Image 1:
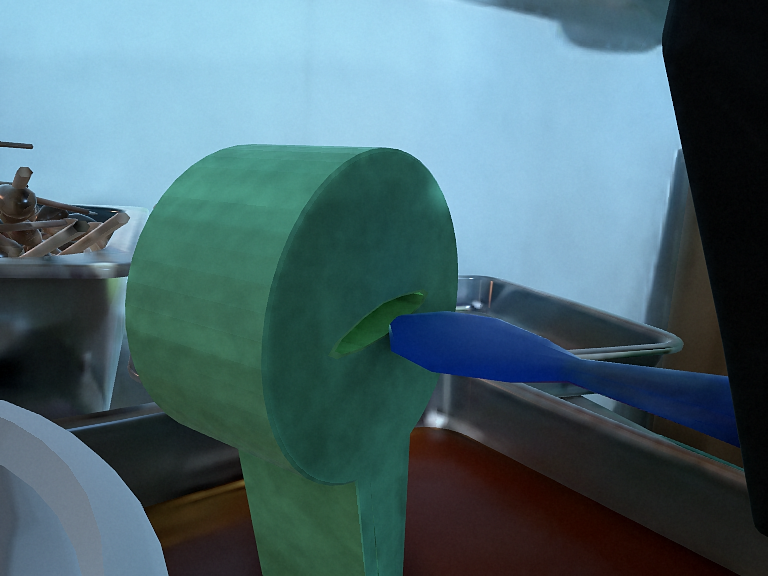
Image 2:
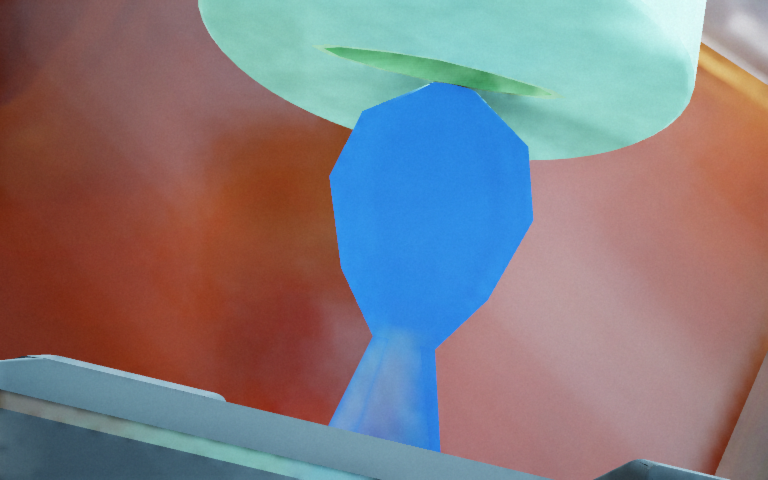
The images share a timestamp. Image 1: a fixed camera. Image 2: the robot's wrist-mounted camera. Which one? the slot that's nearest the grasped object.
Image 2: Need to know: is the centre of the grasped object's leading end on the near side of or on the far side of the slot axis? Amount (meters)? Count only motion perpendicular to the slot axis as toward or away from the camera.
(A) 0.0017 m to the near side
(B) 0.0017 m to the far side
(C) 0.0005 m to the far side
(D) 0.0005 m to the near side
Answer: B
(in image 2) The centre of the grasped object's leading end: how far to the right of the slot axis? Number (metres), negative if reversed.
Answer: +0.0032
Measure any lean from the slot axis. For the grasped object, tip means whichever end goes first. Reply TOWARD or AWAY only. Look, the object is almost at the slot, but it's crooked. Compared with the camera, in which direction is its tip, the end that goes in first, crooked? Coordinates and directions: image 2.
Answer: TOWARD
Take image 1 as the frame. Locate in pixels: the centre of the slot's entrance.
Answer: (384, 319)
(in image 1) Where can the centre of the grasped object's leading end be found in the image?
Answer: (397, 322)
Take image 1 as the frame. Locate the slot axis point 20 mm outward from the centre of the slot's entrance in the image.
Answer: (459, 335)
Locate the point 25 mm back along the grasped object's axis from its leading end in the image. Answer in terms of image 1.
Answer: (492, 347)
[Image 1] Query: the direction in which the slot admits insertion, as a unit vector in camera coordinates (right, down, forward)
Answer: [-0.83, -0.15, 0.53]
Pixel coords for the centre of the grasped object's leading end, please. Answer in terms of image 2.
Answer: (454, 88)
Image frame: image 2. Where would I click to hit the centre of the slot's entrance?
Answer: (437, 71)
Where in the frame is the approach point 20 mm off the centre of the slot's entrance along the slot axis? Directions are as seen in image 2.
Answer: (413, 184)
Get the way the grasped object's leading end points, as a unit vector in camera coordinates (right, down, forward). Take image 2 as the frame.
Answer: [0.21, -0.96, 0.19]
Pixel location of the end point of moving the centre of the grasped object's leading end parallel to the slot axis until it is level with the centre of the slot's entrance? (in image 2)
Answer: (456, 79)
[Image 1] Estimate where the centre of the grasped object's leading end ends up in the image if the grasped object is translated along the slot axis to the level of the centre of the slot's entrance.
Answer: (391, 321)
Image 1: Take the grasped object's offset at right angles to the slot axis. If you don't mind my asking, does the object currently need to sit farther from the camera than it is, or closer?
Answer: closer
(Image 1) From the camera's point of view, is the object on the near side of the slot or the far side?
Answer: The far side.
